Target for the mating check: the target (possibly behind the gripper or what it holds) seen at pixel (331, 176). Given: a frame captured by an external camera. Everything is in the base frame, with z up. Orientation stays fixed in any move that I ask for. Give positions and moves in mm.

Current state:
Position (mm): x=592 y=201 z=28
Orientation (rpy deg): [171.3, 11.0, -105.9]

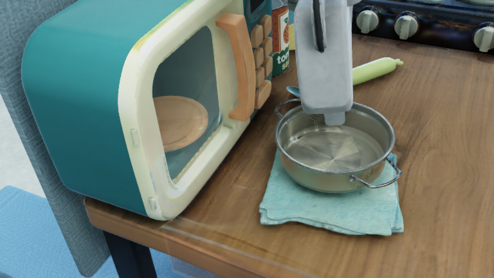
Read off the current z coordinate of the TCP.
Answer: 28 mm
